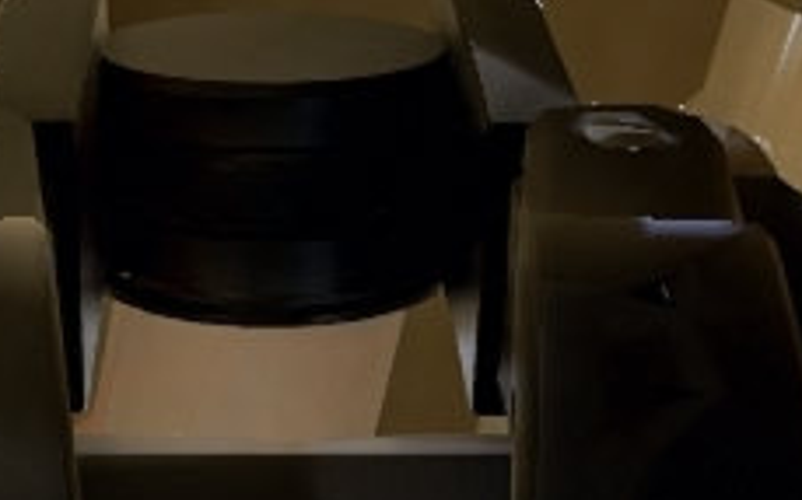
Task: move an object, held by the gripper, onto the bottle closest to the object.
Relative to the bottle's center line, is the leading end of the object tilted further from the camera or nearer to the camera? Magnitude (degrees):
7° nearer
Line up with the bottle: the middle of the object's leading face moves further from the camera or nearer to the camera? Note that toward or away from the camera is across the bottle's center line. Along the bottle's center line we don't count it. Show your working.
Leading end at [270, 268], bottle at [264, 276]
Gap along the axis ≈ 4.2 mm
Pushed straight on, it lands at [261, 312]
Its miss has a component of 36.0 px nearer to the camera
Scale that way ≈ 5.34 px/mm
Offset = 36.0 / 5.34 = 6.7 mm
So: further
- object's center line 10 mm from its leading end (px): [270, 151]
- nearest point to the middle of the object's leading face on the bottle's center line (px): [273, 233]
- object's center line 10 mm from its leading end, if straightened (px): [294, 158]
